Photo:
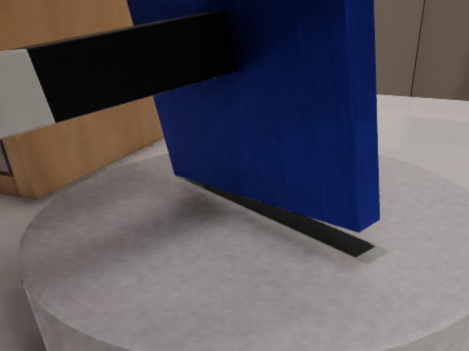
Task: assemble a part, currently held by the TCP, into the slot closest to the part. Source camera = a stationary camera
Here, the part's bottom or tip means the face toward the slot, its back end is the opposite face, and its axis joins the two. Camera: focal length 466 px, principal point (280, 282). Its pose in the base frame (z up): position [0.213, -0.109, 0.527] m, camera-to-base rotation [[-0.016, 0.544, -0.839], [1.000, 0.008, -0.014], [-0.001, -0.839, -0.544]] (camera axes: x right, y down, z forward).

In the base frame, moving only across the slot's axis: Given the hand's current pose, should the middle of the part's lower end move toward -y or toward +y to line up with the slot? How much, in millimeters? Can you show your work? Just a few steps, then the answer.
Move to the right ≈ 2.2 mm, along [-0.06, 1.00, 0.00]
Move away from the viewer ≈ 13.5 mm, along [-1.00, -0.06, 0.00]
y: 2.2 × 1.0 + 13.5 × -0.06 = 1.4 mm
Answer: +y, 1.4 mm
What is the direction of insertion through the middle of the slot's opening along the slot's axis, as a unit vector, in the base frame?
[0.00, 0.00, -1.00]
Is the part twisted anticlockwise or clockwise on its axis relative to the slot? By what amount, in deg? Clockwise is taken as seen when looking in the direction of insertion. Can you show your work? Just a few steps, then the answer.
Across its bottom, its midline runs from (247, 198) to (268, 188)
Matched to the slot, that would run from (248, 198) to (268, 188)
So it's rolled about 1° clockwise
Answer: Clockwise, 1°
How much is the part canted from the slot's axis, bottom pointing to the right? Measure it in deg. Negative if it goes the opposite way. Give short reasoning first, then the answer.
Bottom at (258, 193)
30 mm back along its center line: (237, 76)
If it were straight, that would be at (255, 75)
The difference has a component of 17.5 px to the left
At about 4.21 px/mm, that's 17.5 / 4.21 = 4.2 mm
Its back end leans asin(4.2 / 30) = 8° that way, so its bottom points to the right
Answer: 8
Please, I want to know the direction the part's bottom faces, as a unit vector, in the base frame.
[0.00, 0.14, -0.99]
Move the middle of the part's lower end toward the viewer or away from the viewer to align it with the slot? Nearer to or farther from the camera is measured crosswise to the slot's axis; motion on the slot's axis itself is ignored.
Away
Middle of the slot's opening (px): (266, 207)
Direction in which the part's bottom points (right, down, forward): [0.14, 0.83, 0.54]
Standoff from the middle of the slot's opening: 10.2 mm
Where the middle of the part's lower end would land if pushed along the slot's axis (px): (259, 227)
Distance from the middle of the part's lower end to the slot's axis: 13.7 mm
